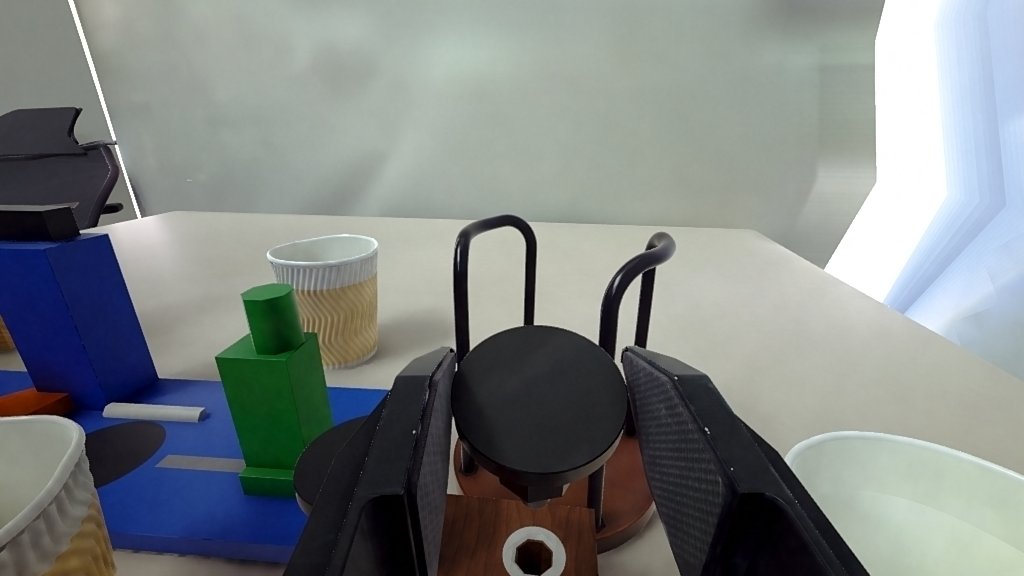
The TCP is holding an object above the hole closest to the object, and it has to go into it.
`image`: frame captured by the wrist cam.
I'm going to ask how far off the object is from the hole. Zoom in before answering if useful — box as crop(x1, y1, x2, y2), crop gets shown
crop(420, 326, 670, 576)
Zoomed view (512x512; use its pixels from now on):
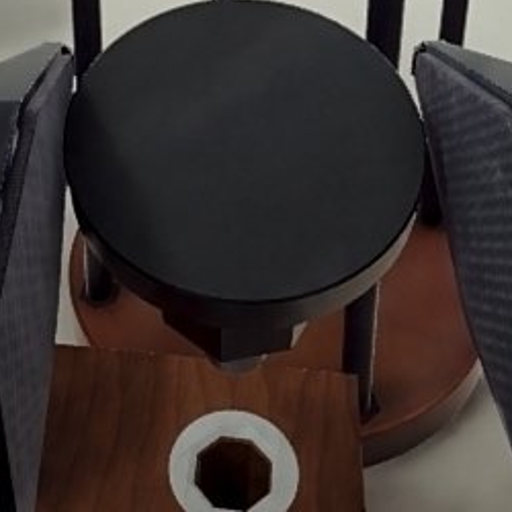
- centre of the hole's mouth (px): (233, 468)
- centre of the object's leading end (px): (235, 351)
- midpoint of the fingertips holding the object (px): (234, 70)
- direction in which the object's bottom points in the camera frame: [0.02, 0.76, 0.65]
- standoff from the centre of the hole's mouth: 17.4 mm
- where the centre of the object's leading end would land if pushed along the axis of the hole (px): (232, 432)
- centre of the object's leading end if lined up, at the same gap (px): (235, 385)
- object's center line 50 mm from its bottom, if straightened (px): (242, 69)
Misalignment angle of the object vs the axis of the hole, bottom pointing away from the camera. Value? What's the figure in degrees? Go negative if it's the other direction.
19.8
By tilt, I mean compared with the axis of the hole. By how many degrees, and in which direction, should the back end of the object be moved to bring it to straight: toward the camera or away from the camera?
19.8°, away from the camera
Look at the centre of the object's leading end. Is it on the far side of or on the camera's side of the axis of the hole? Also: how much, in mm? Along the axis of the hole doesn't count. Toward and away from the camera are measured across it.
far side, 6.1 mm
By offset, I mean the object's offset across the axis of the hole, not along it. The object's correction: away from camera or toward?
Toward the camera.
